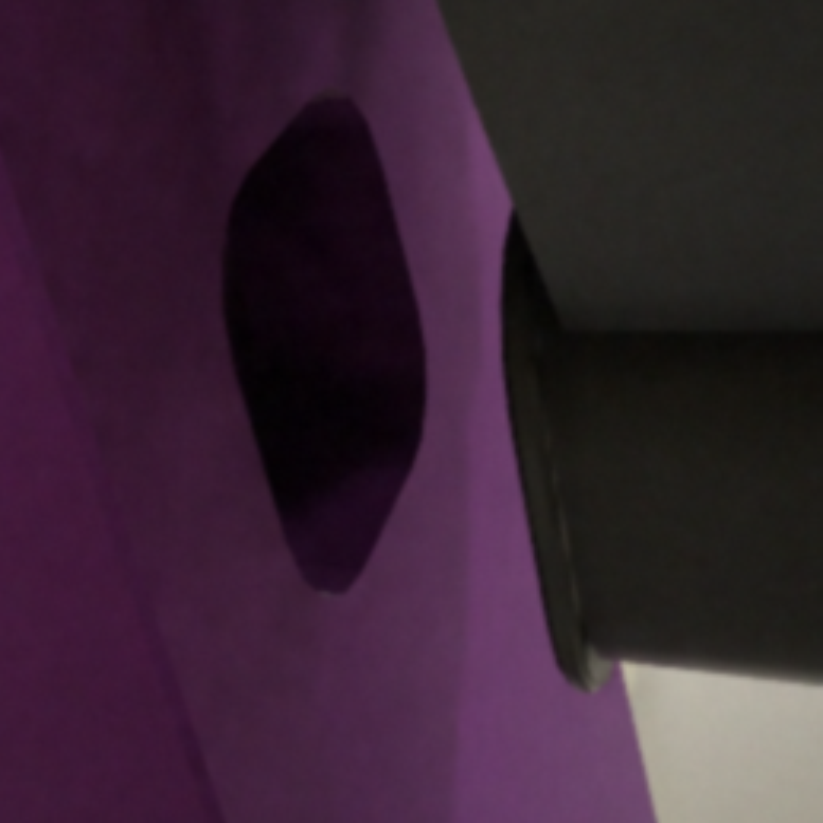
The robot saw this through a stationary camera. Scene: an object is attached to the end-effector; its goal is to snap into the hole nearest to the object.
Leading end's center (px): (544, 385)
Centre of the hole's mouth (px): (337, 332)
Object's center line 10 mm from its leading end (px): (767, 388)
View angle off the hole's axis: 69 degrees
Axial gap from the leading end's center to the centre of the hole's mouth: 12 mm
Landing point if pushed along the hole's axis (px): (323, 382)
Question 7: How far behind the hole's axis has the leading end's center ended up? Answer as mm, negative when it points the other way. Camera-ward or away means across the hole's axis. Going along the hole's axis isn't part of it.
-3
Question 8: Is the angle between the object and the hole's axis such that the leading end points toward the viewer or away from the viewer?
Toward
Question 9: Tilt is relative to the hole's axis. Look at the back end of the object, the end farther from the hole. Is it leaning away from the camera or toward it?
Away
